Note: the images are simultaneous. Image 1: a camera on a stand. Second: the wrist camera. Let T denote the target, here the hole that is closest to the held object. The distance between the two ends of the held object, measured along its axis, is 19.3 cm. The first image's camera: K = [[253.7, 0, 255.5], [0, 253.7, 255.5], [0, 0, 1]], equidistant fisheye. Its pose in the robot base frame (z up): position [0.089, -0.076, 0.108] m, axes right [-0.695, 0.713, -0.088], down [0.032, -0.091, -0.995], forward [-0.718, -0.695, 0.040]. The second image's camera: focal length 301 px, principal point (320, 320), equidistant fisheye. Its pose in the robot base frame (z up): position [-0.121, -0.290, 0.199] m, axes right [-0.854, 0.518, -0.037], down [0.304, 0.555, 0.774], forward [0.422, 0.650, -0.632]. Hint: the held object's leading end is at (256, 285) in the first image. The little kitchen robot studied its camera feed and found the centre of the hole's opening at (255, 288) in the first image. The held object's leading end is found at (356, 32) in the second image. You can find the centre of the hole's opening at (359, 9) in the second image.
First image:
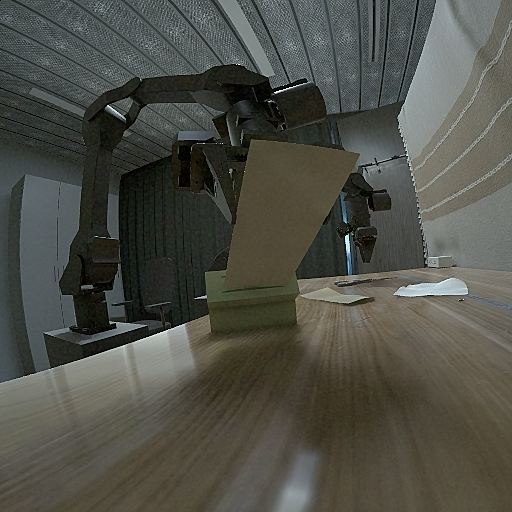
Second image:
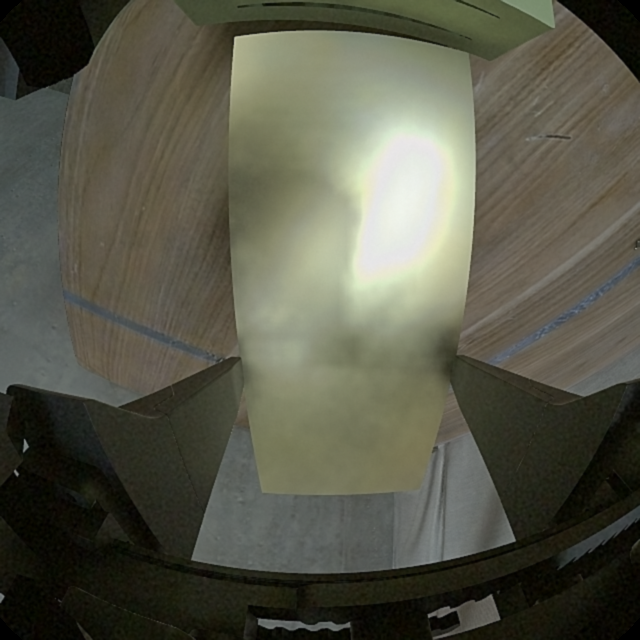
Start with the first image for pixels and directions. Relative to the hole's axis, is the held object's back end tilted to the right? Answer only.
Yes

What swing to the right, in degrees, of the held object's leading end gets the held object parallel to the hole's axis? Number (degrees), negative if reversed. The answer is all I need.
+3

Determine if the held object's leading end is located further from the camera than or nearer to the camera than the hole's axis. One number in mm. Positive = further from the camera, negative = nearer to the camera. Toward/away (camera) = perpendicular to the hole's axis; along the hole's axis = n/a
-0.7

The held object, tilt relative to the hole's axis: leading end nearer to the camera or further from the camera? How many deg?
Nearer, 7°

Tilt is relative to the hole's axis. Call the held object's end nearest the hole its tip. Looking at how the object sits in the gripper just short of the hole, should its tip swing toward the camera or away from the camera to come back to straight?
Its tip should swing 7° away from the camera.

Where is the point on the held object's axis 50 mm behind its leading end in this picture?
(265, 264)

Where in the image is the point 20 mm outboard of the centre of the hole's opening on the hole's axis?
(257, 282)

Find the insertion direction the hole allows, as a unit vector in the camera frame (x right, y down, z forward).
[-0.11, 0.47, 0.87]

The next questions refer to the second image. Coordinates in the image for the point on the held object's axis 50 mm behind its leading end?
(358, 165)

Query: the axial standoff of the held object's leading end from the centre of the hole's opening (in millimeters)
10.3 mm

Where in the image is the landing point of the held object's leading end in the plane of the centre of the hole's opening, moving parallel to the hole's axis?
(358, 10)

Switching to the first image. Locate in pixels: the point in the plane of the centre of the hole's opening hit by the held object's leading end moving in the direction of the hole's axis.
(255, 288)
